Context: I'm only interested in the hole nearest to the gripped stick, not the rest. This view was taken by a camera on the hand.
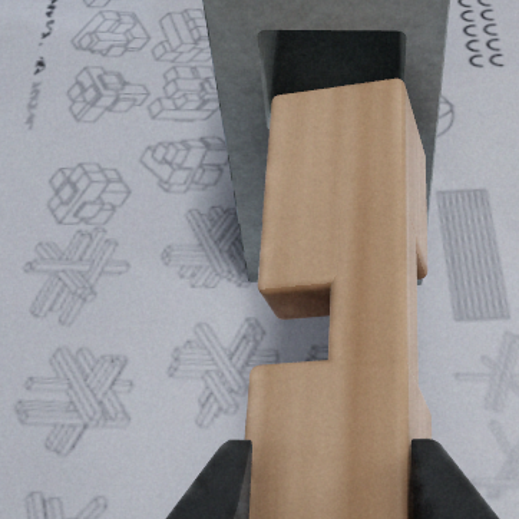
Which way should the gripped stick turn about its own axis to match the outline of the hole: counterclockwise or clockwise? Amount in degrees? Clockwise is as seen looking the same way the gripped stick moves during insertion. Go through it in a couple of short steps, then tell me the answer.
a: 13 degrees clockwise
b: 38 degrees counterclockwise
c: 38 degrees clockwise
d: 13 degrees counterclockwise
Across its leading end, its midline runs from (289, 132) to (415, 116)
Matched to the hole, that would run from (286, 124) to (416, 125)
So it's rolled about 13° counterclockwise
Final answer: a
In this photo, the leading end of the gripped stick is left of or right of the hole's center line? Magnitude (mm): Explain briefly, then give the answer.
Leading end at (351, 124), hole at (332, 84)
Gap along the axis ≈ 4.0 mm
Pushed straight in, it lands at (352, 104)
Its miss has a component of 20.0 px right
Scale that way ≈ 6.91 px/mm
Offset = 20.0 / 6.91 = 2.9 mm
Final answer: 2.9 mm right
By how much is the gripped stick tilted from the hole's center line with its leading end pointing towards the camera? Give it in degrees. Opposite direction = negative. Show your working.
If it were straight, the gripped stick would be seen about 47° from end-on
It's seen about 52° from end-on
Its tail end leans 52 - 47 = 5° farther from the camera, so its leading end points closer to the camera
Final answer: 5
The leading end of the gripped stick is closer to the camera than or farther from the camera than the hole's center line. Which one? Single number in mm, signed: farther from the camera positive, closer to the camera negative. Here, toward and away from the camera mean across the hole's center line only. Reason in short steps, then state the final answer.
Leading end at (351, 124), hole at (332, 84)
Gap along the axis ≈ 4.0 mm
Pushed straight in, it lands at (352, 104)
Its miss has a component of 19.3 px farther from the camera
Scale that way ≈ 4.91 px/mm
Offset = 19.3 / 4.91 = 3.9 mm
Final answer: 3.9
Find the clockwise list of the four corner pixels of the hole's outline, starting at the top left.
(256, 29), (406, 30), (401, 133), (267, 131)
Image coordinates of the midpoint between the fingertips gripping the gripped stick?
(330, 481)
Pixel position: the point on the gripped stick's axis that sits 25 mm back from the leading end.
(347, 277)
